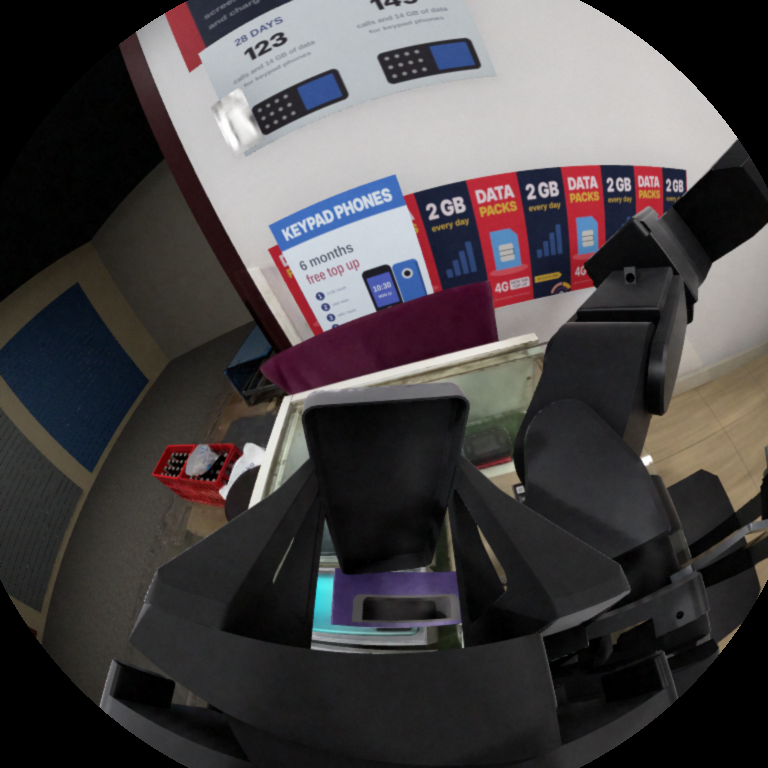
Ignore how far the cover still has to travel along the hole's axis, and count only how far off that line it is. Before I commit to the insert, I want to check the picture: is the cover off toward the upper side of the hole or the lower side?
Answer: It's off toward the upper side in the picture.
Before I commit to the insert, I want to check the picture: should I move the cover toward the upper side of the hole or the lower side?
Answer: Move it toward the lower side in the picture.
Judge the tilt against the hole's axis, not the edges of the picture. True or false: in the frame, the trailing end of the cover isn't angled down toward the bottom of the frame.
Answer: True
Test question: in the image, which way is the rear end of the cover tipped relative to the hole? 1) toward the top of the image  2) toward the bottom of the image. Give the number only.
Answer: 1
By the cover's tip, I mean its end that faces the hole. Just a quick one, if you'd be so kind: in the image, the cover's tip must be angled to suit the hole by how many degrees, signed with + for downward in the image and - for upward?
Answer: -12.5°
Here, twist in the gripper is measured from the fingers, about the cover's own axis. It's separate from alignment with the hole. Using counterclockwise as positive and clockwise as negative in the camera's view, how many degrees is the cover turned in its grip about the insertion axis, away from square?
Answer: +6.5°
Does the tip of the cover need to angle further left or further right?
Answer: Further left
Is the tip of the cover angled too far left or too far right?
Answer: Too far right
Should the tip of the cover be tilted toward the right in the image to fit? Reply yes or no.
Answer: no
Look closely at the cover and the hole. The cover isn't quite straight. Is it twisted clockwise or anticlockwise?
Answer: anticlockwise
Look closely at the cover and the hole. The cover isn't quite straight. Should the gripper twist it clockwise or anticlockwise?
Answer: clockwise
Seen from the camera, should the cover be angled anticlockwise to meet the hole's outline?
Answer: No
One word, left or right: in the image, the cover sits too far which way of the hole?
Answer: left
